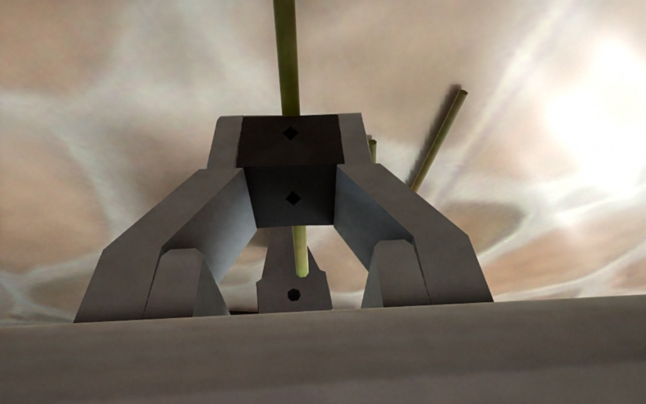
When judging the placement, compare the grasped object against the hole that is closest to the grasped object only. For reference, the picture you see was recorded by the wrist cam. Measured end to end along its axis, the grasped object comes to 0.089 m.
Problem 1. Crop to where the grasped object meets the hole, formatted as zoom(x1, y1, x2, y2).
zoom(220, 210, 350, 340)
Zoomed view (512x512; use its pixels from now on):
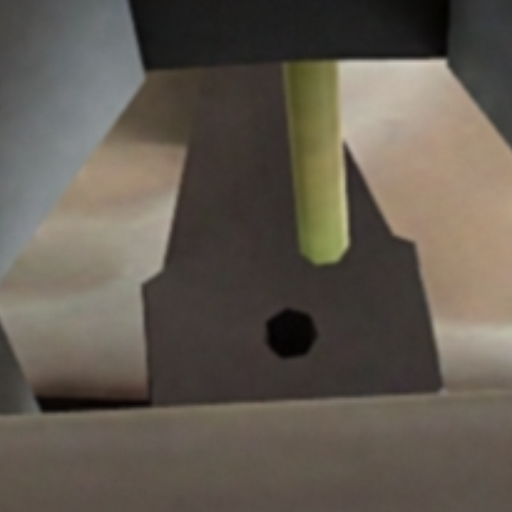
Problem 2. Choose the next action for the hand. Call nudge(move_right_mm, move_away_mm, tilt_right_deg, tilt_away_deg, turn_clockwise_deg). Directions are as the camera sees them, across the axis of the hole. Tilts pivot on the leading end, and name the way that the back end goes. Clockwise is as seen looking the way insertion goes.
nudge(-3.4, 2.8, 1, -5, 0)
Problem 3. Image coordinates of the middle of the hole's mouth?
(290, 333)
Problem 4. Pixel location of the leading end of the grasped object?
(323, 244)
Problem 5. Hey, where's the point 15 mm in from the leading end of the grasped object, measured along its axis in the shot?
(316, 128)
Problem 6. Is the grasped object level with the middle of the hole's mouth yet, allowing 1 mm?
No
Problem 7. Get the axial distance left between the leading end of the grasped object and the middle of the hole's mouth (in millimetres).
21
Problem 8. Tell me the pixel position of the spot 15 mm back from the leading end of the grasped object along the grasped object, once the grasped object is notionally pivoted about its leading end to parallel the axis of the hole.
(319, 141)
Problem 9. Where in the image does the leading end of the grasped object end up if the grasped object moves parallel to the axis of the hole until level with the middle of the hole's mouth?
(329, 358)
